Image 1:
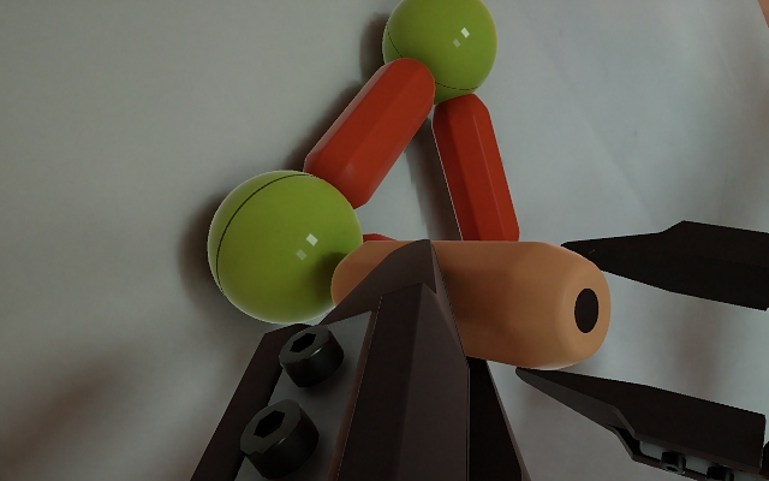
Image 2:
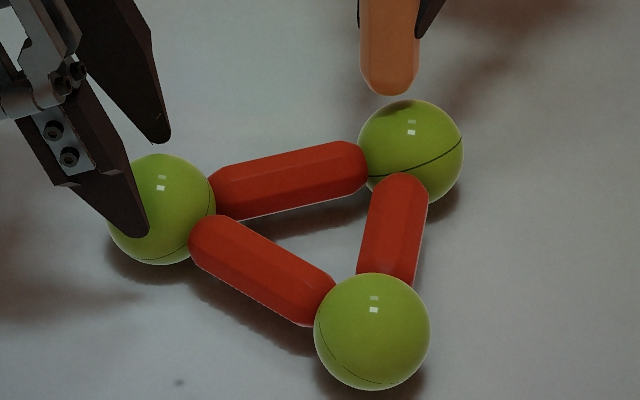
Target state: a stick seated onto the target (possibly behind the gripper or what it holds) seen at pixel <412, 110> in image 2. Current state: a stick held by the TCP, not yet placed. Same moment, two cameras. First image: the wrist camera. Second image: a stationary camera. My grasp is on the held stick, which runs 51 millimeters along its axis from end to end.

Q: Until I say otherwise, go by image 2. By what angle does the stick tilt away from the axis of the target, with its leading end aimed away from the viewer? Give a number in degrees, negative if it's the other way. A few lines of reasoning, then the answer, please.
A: If it were straight, the stick would be seen about 52° from end-on
It's seen about 58° from end-on
Its tail end leans 58 - 52 = 6° away from the viewer, so its leading end points toward the viewer
=> -6
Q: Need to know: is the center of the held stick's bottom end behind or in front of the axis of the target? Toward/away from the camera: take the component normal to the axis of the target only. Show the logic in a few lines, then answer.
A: Image 2: leading end at (389, 86), target at (412, 110)
Image 1: leading end at (355, 286), target at (332, 238)
Let g be the gap along the axis, d the offset away from image 2's camera, and s the offset to the right in image 2
s ≈ -7.8 mm
In image 2 it looks 7.2 mm out along the axis: 0.78 g + 0.62 d = 7.2
In image 1 it looks 2.9 mm out along the axis: 0.6 g - 0.58 d - 0.54 s = 2.9
Solving: g = 4.1 mm, d = 6.5 mm
=> Behind
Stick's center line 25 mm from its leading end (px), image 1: (447, 295)
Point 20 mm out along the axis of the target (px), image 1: (398, 226)
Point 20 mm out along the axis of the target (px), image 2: (416, 60)
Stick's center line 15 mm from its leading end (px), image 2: (389, 45)
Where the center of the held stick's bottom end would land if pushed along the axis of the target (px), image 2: (389, 96)
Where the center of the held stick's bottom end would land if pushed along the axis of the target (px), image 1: (343, 287)
